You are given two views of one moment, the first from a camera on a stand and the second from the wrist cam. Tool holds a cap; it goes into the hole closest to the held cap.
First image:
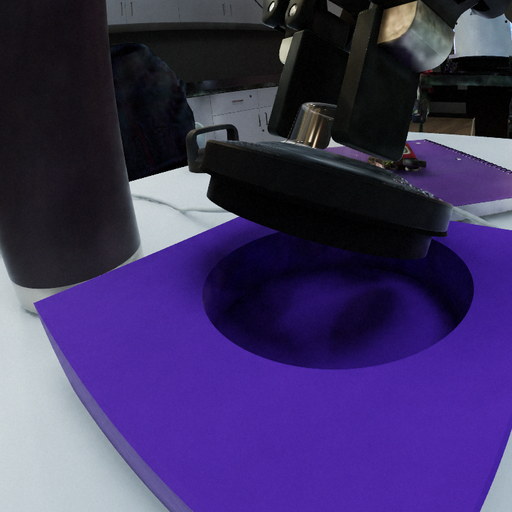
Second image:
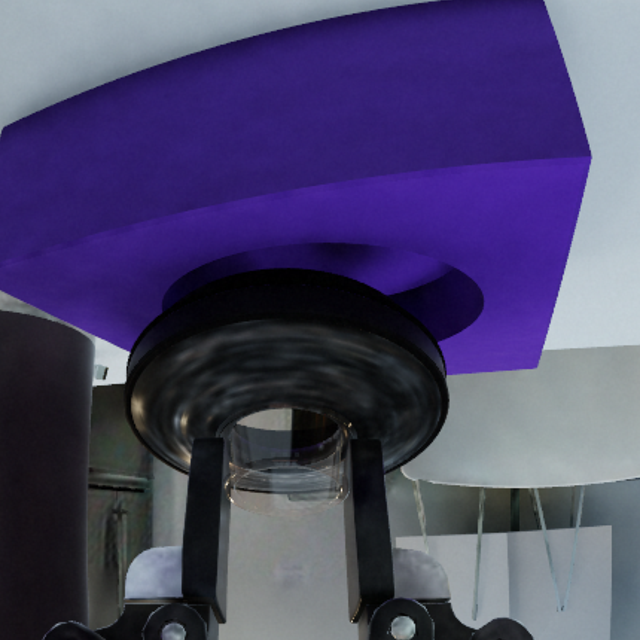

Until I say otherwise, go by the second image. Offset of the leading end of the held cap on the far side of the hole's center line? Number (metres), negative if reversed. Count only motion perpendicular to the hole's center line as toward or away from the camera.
-0.0002
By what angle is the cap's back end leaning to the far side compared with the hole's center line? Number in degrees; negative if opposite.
-22.7
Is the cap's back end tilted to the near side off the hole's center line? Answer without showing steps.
yes
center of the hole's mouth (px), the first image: (337, 273)
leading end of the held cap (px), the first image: (317, 220)
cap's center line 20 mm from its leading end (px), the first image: (334, 157)
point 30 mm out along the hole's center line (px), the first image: (334, 177)
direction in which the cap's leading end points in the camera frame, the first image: [-0.25, 0.97, 0.08]
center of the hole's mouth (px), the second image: (323, 316)
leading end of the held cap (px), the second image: (286, 371)
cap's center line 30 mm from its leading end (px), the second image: (286, 479)
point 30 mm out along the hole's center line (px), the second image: (324, 432)
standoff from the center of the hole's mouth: 0.0146 m
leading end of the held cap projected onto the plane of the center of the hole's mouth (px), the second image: (286, 316)
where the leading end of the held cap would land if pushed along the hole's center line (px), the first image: (319, 262)
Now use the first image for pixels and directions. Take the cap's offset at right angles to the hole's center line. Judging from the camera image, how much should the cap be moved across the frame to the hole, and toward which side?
5.6 mm toward the right
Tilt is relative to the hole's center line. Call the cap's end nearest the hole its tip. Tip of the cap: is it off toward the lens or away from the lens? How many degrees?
Toward the lens, 13.9°
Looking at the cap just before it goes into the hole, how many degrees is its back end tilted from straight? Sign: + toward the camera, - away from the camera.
-13.9°
